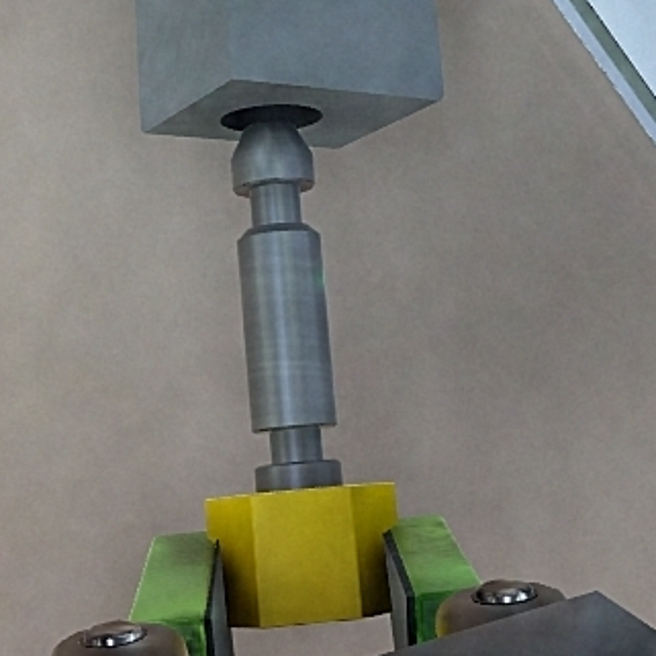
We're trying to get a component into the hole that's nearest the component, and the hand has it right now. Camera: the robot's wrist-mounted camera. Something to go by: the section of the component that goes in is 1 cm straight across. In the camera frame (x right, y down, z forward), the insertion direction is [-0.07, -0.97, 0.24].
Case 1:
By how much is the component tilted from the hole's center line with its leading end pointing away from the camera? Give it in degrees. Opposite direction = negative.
-0.7
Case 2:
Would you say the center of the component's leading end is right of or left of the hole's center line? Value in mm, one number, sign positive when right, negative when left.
-0.4
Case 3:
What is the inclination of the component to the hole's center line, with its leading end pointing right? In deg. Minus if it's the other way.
-1.2
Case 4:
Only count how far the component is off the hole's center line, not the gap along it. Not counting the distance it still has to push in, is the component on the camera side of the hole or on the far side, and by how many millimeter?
On the camera side, 2.5 mm.
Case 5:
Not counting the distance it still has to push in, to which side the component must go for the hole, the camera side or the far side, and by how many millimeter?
To the far side, 2.5 mm.
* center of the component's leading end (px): (268, 126)
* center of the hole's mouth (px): (271, 118)
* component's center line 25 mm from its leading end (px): (286, 333)
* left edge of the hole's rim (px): (219, 122)
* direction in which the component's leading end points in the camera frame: [-0.09, -0.97, 0.23]
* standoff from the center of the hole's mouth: 1.6 mm
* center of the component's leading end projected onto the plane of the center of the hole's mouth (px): (268, 113)
